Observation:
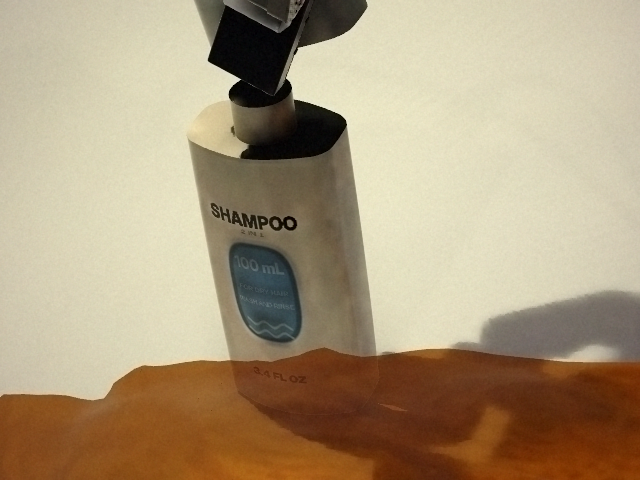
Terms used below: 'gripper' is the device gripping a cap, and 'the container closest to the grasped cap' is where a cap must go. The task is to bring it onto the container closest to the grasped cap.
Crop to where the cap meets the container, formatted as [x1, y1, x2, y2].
[130, 0, 350, 220]
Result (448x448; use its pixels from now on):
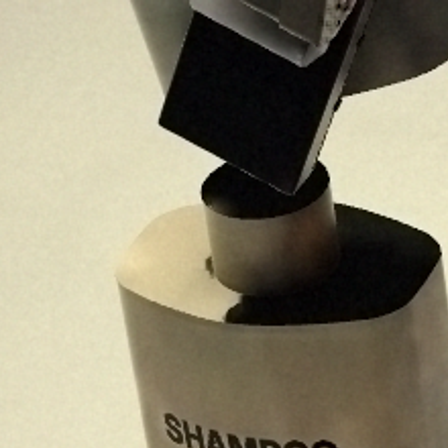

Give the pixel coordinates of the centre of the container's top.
(264, 184)

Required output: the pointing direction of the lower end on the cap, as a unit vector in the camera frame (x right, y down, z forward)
[0.30, 0.82, 0.49]

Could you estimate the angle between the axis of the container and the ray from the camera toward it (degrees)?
59°

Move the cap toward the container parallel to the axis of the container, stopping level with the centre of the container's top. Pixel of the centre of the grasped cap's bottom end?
(338, 161)

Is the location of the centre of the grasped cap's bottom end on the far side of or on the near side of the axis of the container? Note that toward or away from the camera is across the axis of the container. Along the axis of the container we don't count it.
Far side

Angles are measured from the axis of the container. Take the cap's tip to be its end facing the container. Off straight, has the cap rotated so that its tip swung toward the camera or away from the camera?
Toward the camera

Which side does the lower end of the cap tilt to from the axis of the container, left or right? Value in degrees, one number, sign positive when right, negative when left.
+10

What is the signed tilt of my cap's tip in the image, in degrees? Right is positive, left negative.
10°
